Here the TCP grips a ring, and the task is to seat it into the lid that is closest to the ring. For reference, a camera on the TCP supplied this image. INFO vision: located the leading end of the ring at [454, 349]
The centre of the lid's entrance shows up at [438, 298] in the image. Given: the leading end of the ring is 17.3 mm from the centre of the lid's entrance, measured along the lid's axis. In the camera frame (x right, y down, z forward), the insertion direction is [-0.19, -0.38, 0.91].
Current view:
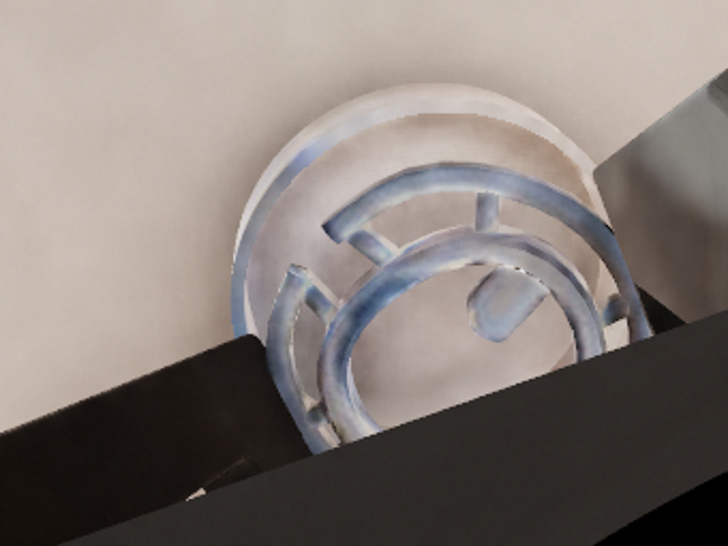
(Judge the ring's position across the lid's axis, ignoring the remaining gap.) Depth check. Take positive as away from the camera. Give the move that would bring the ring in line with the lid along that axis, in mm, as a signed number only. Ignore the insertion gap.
+3
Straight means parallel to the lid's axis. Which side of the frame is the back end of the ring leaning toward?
Left
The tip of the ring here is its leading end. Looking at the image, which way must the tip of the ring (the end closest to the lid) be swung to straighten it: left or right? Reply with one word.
left
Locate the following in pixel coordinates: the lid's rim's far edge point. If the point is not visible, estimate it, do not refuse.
[497, 446]
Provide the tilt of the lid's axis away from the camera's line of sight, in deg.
26.9
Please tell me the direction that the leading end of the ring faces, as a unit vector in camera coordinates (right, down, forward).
[-0.01, -0.39, 0.92]
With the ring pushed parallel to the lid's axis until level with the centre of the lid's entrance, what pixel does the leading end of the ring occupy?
[427, 280]
